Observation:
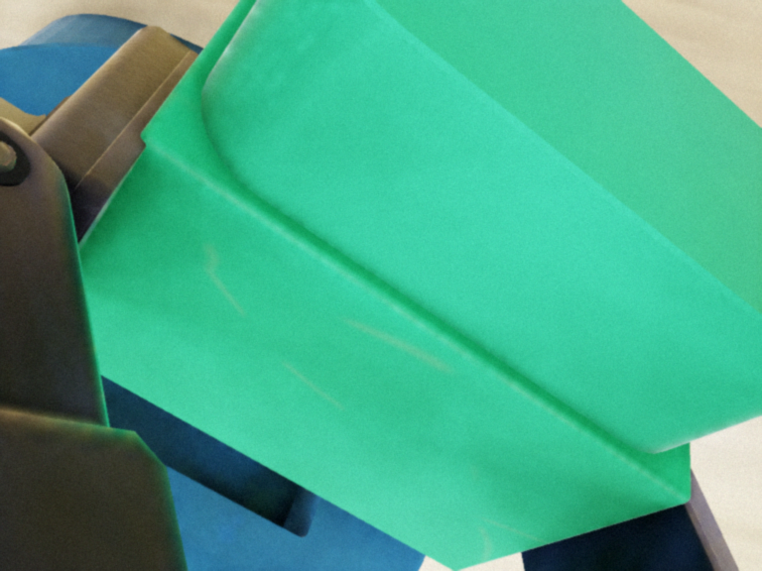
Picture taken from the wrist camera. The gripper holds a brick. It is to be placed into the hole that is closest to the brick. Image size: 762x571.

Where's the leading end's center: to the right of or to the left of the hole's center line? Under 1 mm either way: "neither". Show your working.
Leading end at [300, 364], hole at [175, 348]
Gap along the axis ≈ 26.3 mm
Pushed straight in, it lands at [226, 407]
Its miss has a component of 57.2 px to the right
Scale that way ≈ 6.07 px/mm
Offset = 57.2 / 6.07 = 9.4 mm
Answer: right
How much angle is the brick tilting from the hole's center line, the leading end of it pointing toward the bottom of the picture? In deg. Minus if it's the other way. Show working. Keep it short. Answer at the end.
Leading end at [300, 364]
50 mm back along its center line: [570, 159]
If it were straight, that would be at [564, 210]
The difference has a component of 59.3 px toward the top of the picture
At about 9.85 px/mm, that's 59.3 / 9.85 = 6.0 mm
Its rear end leans asin(6.0 / 50) = 7° that way, so its leading end points toward the bottom of the picture
Answer: 7
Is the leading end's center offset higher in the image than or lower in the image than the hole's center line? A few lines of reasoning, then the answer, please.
Leading end at [300, 364], hole at [175, 348]
Gap along the axis ≈ 26.3 mm
Pushed straight in, it lands at [226, 407]
Its miss has a component of 50.0 px toward the bottom of the picture
Scale that way ≈ 6.03 px/mm
Offset = 50.0 / 6.03 = 8.3 mm
Answer: lower
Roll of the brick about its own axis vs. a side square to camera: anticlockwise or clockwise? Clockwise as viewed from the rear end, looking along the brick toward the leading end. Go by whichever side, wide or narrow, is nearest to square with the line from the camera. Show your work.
Across its leading end, its midline runs from [90, 235] to [477, 472]
Square to the camera, that would run from [160, 179] to [442, 551]
So it's rolled about 26° anticlockwise
Answer: anticlockwise
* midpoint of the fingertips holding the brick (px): [374, 268]
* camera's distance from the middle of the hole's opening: 13.0 cm
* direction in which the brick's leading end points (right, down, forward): [-0.56, 0.44, 0.70]
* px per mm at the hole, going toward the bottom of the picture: 6.0
